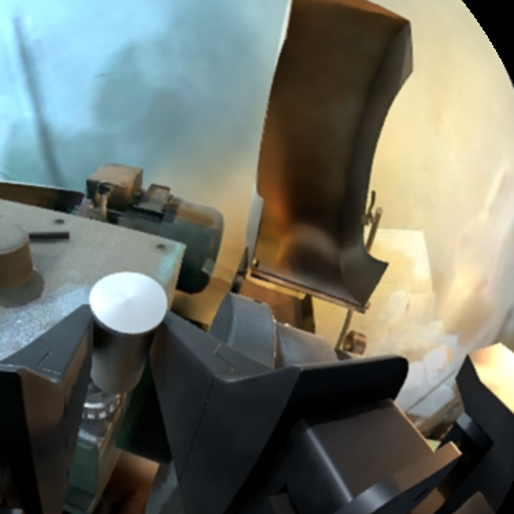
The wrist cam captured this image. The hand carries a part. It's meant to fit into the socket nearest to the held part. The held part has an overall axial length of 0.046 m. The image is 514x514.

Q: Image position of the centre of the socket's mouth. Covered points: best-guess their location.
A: [92, 382]
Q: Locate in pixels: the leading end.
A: [115, 371]
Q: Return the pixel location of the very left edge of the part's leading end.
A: [90, 370]
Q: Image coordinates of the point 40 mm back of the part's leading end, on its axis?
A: [126, 311]
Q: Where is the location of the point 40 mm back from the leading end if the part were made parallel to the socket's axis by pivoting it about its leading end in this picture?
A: [123, 301]
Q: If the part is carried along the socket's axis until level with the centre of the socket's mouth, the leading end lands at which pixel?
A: [114, 386]
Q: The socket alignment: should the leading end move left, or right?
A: Left
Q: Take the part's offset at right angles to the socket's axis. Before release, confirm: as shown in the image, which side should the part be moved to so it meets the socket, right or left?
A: Left
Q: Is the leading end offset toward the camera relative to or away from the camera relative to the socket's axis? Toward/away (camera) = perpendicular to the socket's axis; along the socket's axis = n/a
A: Toward
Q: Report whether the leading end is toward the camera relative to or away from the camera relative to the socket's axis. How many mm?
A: Toward, 1 mm
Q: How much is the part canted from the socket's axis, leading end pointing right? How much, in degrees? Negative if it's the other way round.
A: -1.5
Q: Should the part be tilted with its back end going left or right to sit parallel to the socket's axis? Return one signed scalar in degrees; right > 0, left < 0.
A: -1.5
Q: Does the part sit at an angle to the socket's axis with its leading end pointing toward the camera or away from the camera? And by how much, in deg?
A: Away, 5.3 degrees
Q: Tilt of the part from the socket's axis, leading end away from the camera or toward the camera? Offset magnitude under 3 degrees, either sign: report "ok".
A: Away
